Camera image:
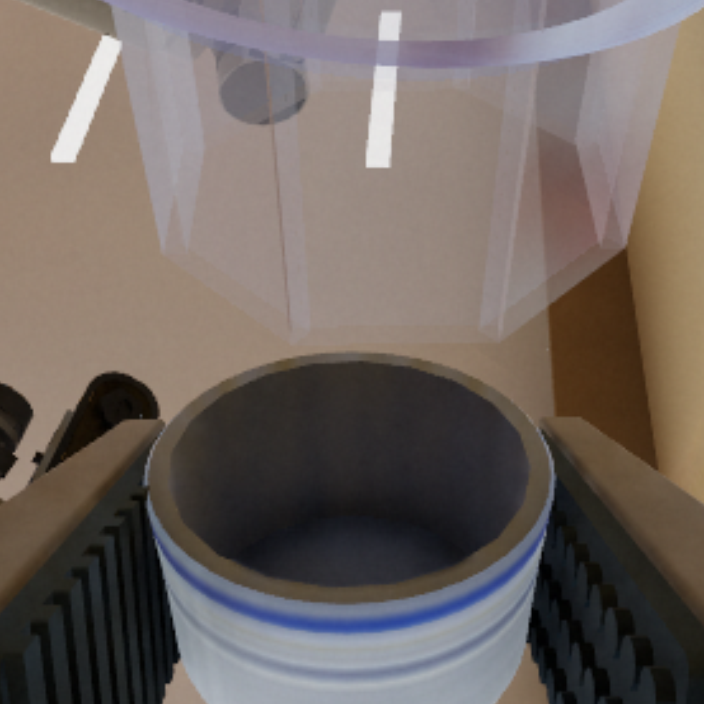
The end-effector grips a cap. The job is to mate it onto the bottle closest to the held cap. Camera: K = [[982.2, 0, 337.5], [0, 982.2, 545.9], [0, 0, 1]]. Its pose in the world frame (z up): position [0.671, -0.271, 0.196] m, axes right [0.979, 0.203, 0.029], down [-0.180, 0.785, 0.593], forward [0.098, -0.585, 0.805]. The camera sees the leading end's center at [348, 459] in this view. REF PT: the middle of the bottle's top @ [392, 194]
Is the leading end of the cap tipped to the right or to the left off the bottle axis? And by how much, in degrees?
0°
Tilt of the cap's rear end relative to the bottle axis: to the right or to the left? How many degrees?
0°
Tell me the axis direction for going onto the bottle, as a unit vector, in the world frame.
[0.00, 0.00, -1.00]
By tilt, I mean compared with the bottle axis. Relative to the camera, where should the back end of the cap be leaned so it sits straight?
Away from the camera
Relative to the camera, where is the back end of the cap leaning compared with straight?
Toward the camera
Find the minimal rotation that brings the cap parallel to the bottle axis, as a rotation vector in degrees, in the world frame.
[10, 2, 0]
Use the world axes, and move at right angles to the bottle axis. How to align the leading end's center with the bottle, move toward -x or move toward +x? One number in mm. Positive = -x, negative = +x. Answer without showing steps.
-2.7
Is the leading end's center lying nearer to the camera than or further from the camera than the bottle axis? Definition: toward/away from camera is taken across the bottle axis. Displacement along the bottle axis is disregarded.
further
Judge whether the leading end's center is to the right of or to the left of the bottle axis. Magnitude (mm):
left, 3.2 mm
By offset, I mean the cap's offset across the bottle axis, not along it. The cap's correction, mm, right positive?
3.2 mm
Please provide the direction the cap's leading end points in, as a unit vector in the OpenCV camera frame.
[-0.02, -0.73, -0.68]
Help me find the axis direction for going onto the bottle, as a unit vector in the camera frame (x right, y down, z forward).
[-0.03, -0.59, -0.80]
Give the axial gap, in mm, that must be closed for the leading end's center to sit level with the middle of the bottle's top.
26.1 mm
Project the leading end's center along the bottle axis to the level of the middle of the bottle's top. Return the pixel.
[339, 177]
